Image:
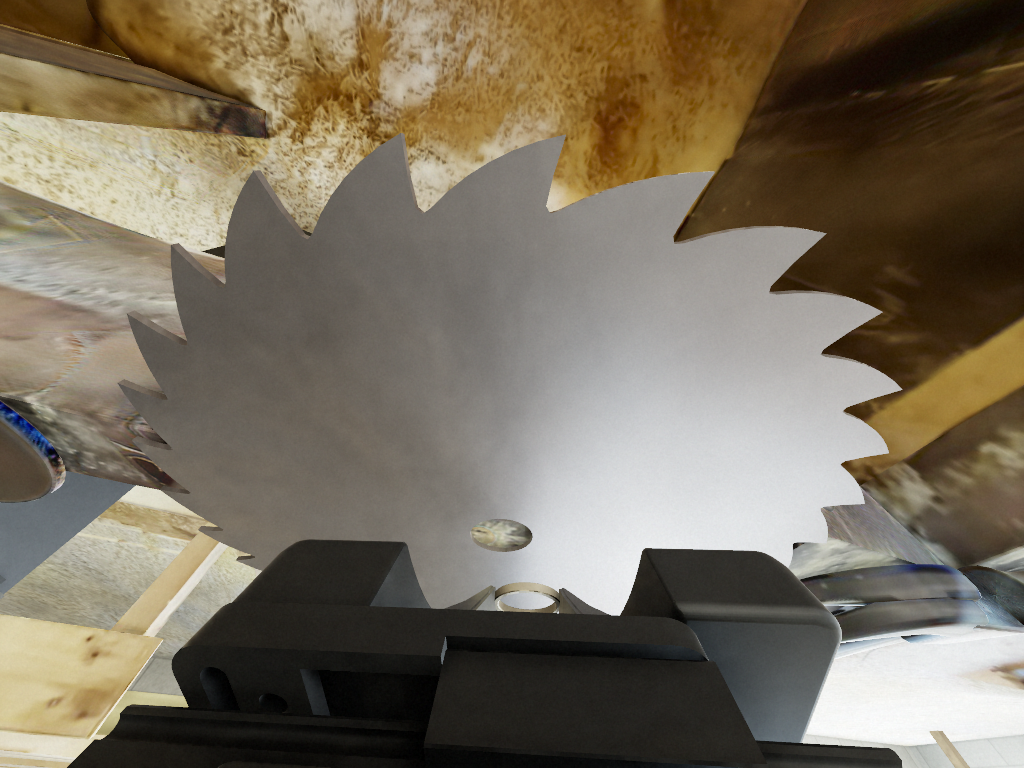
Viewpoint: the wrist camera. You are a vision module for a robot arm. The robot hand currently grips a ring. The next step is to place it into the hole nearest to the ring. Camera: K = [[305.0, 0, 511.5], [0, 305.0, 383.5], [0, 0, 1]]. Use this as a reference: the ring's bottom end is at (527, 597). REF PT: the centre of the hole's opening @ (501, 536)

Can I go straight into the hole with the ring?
No. Shift the ring 12.6 mm to the left and 11.7 mm nearer to the camera. Then guide it straight in.
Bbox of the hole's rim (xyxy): [470, 518, 532, 551]
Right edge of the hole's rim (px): (532, 537)
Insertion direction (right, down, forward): [0.03, -0.58, 0.82]
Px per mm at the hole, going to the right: 2.0
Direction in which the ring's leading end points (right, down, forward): [0.04, -0.56, 0.83]
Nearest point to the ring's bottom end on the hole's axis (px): (498, 585)
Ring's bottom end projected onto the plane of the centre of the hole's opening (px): (526, 549)
